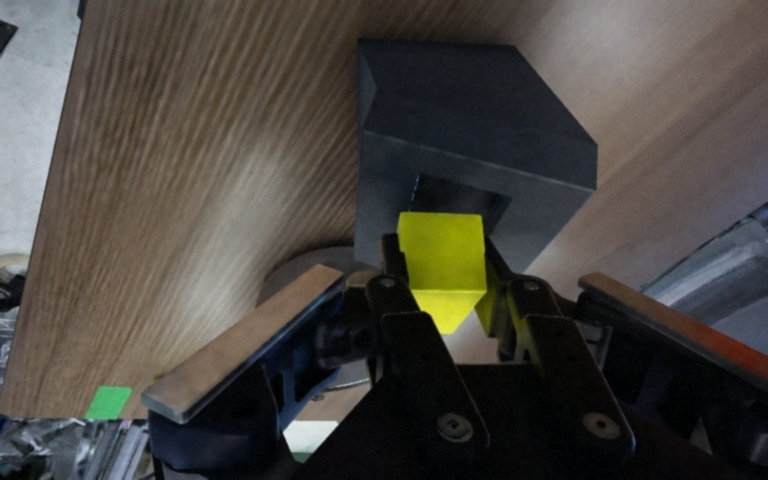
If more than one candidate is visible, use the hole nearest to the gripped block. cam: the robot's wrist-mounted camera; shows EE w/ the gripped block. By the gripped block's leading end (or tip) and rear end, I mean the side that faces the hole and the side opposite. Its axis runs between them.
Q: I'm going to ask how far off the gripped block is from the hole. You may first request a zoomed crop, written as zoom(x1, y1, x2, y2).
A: zoom(360, 120, 580, 340)
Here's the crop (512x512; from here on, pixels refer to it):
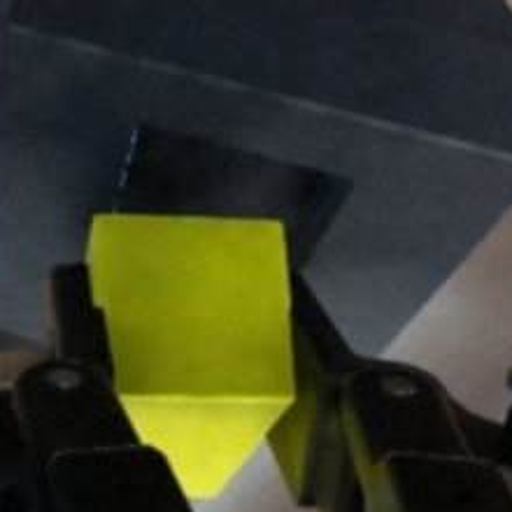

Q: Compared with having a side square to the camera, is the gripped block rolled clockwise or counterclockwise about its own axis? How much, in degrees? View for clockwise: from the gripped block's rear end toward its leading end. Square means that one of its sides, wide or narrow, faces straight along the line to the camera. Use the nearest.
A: clockwise, 10°

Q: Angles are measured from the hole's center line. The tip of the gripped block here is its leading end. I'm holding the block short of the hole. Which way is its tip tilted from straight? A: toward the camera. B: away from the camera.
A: A

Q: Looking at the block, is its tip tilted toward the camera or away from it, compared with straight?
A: toward

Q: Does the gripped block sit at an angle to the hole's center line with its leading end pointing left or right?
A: left

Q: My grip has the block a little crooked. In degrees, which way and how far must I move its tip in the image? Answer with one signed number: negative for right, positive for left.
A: -14°

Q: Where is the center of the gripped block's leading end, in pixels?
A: [159, 295]

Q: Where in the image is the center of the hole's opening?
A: [202, 254]

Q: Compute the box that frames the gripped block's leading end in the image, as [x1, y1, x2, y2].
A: [65, 211, 283, 357]

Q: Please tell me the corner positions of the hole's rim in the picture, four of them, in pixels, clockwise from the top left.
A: [137, 122], [357, 179], [250, 353], [88, 309]

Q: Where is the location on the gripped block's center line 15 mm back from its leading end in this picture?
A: [162, 374]

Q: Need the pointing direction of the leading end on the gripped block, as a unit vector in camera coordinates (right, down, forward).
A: [0.00, -0.90, 0.43]

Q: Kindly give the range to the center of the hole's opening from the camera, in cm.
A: 19.4 cm

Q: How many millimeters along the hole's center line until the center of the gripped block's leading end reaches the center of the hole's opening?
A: 9.9 mm

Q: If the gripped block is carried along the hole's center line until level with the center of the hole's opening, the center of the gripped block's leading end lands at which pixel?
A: [170, 248]

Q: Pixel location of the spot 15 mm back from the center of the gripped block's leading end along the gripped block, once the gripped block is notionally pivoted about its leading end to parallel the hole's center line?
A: [141, 369]
